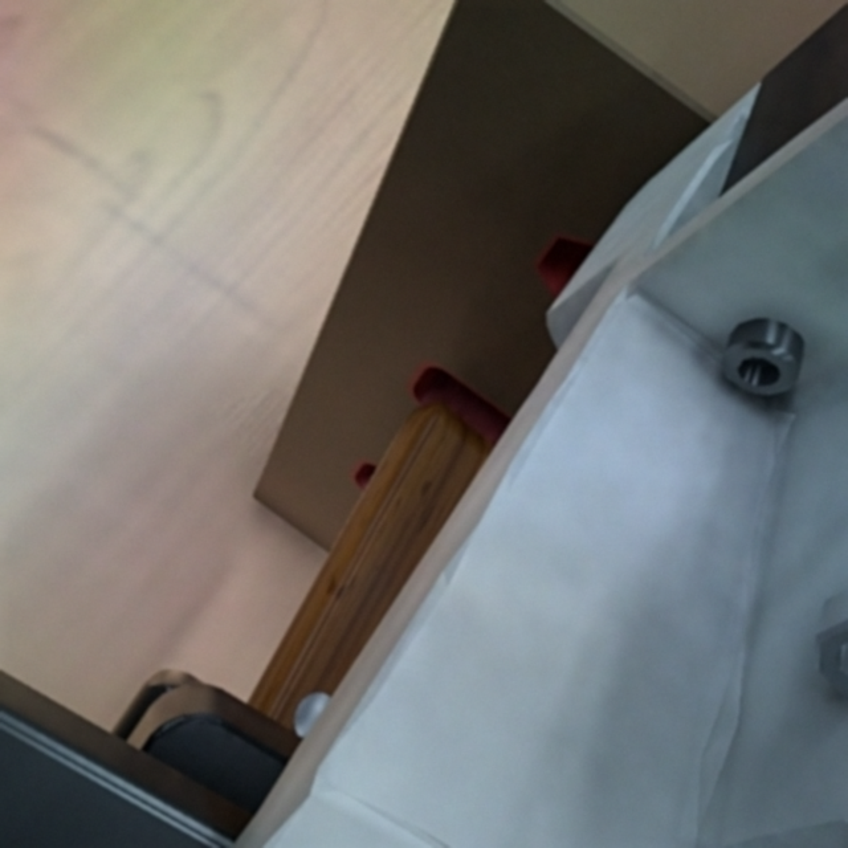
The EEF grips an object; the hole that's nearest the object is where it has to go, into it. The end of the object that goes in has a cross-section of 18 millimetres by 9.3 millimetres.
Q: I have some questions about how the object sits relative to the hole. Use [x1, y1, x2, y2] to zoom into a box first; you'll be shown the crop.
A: [100, 190, 620, 710]
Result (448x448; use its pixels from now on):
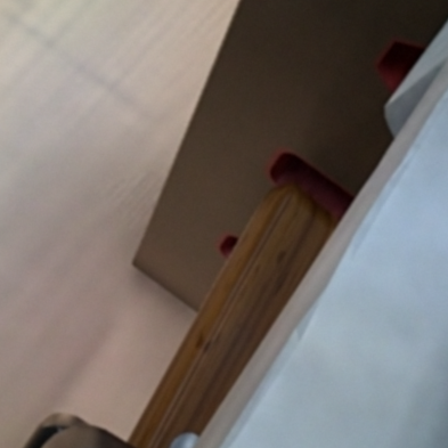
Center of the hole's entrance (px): (319, 195)
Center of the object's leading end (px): (314, 201)
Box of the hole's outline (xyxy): [265, 146, 378, 240]
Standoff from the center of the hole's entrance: 2.1 mm
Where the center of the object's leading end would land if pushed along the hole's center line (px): (319, 193)
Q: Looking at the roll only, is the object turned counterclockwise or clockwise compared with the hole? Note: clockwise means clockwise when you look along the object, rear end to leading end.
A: Clockwise
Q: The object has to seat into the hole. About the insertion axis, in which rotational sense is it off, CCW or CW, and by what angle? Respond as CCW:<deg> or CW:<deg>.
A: CW:24.2
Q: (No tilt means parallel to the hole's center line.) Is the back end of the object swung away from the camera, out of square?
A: Yes
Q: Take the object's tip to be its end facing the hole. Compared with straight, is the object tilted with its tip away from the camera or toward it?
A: It's tilted with its tip toward the camera.
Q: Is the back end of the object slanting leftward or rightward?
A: It slants rightward.
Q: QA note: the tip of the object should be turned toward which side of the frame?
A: Right
